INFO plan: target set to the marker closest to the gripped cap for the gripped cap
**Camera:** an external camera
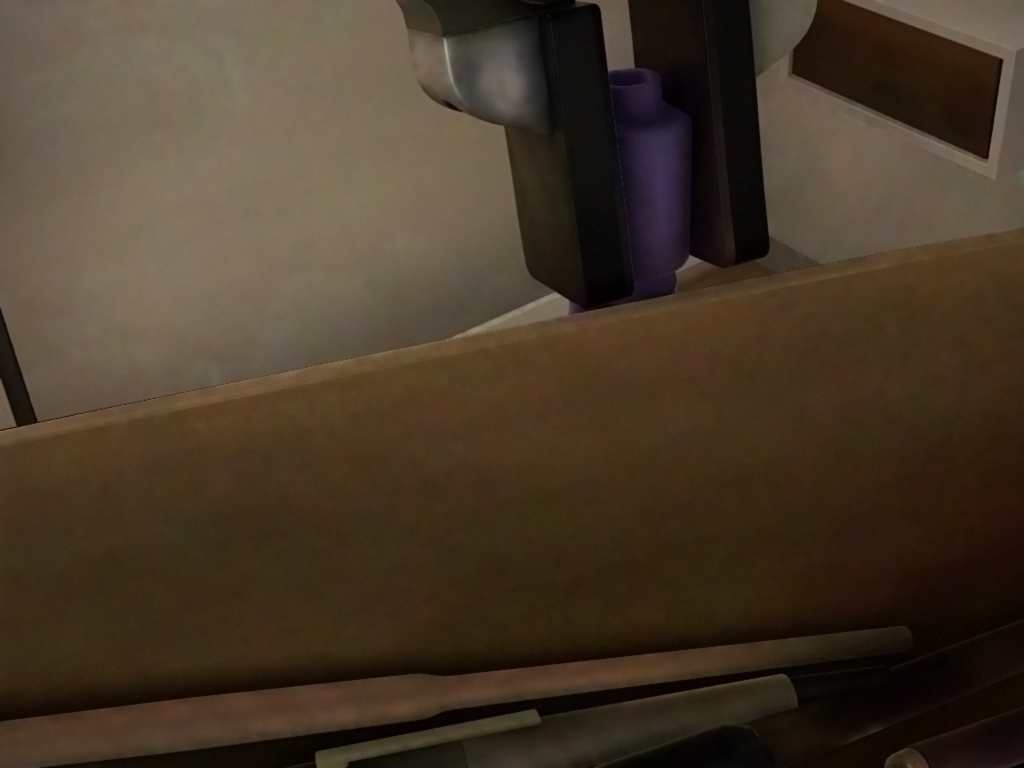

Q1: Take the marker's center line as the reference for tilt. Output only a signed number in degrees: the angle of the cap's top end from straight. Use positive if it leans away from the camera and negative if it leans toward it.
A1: 7
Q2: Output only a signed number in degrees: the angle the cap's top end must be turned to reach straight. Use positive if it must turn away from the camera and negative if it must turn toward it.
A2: -7
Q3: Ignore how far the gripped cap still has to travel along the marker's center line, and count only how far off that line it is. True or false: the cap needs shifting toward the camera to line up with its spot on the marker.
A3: False
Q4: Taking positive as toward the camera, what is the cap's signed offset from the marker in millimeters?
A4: +7 mm
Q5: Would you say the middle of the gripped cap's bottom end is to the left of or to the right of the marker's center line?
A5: Right
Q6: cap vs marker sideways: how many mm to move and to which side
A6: 1 mm, left
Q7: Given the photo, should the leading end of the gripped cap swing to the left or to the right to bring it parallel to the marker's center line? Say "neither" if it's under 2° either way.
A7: Left
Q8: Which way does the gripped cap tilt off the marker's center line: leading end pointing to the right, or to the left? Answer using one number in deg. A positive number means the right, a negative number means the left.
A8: +5
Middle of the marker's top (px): (624, 275)
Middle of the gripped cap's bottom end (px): (633, 258)
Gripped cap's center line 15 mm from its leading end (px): (628, 157)
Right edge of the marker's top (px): (677, 277)
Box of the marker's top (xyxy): [571, 247, 677, 305]
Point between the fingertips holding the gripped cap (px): (644, 265)
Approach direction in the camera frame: [0.02, 0.79, 0.61]
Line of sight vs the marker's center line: 57°
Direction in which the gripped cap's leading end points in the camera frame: [0.09, 0.86, 0.50]
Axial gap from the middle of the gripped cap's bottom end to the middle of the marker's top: 7 mm
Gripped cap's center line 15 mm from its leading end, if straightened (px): (637, 163)
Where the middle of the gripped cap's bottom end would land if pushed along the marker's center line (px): (631, 302)
